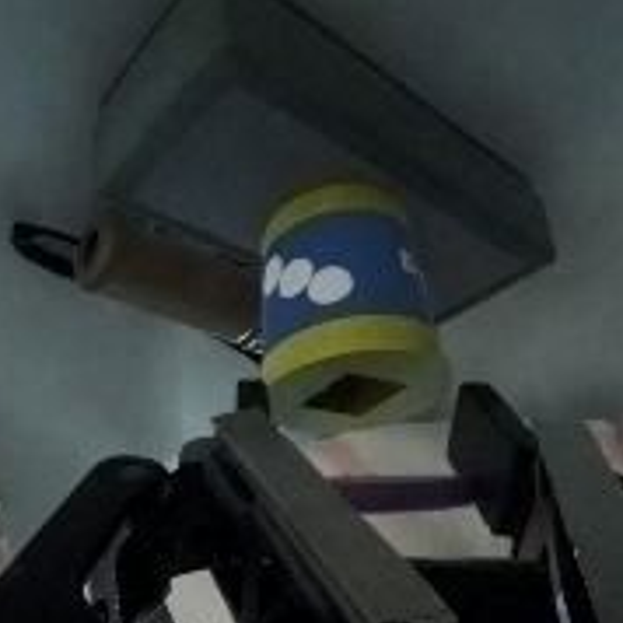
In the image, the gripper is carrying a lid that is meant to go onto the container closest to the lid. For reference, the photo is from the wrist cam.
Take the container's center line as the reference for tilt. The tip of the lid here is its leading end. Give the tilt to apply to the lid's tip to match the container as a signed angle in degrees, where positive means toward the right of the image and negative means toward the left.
-5°
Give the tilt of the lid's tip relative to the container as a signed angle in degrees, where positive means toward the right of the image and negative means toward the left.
+5°
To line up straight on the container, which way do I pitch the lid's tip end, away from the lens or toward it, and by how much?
Away from the lens, 19°
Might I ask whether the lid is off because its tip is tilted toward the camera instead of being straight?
Yes
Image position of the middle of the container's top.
(353, 397)
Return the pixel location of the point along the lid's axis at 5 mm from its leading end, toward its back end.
(365, 500)
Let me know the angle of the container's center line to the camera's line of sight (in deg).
66°
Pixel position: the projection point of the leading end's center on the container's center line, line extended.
(363, 481)
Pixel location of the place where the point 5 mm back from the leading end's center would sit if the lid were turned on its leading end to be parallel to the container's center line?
(367, 499)
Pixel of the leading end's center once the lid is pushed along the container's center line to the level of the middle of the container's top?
(354, 394)
